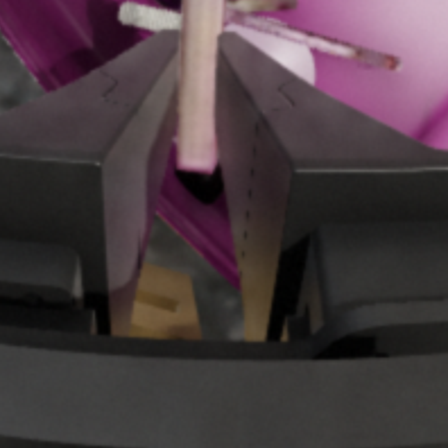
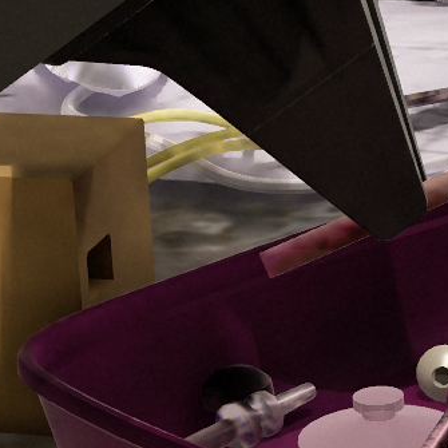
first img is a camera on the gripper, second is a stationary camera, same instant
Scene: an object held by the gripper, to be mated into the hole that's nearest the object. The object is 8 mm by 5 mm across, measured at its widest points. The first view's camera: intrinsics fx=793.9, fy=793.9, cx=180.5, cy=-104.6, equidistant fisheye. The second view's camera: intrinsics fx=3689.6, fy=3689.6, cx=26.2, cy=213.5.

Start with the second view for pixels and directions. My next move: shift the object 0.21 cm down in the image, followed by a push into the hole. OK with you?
No. Swing the object's rear end 26° down in the image and 8° closer to the camera, pivoting on its leading end. Twist it 14° counterclockwise, as seen from its rear end. Then make that move, and push it straight in.

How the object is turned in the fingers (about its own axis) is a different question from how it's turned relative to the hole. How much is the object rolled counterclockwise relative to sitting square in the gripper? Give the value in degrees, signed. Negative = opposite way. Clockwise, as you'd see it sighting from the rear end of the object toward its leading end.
-14
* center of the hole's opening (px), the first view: (152, 299)
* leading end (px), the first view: (196, 166)
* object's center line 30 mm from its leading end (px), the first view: (202, 39)
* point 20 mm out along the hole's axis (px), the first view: (180, 219)
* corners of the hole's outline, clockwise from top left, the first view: (126, 285), (179, 300), (180, 314), (125, 298)
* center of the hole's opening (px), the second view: (100, 266)
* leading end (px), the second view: (267, 264)
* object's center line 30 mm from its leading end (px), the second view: (417, 199)
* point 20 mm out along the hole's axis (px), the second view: (201, 272)
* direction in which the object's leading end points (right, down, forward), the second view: [-0.89, 0.40, 0.22]
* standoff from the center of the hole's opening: 3.29 cm
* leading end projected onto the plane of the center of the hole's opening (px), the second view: (100, 255)
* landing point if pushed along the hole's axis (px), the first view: (150, 301)

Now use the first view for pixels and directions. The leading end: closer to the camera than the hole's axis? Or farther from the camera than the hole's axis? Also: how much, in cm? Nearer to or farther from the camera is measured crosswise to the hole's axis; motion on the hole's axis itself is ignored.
closer, 0.21 cm

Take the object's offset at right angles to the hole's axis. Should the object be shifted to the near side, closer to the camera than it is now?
No
